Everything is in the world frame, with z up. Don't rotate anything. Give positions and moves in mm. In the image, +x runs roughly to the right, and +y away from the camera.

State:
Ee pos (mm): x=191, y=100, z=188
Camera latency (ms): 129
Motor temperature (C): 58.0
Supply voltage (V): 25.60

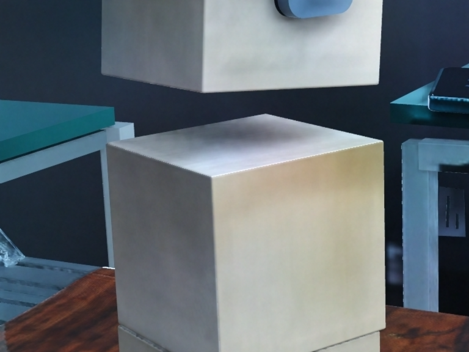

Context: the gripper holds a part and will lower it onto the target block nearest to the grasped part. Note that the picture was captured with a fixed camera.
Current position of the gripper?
x=191, y=100, z=188
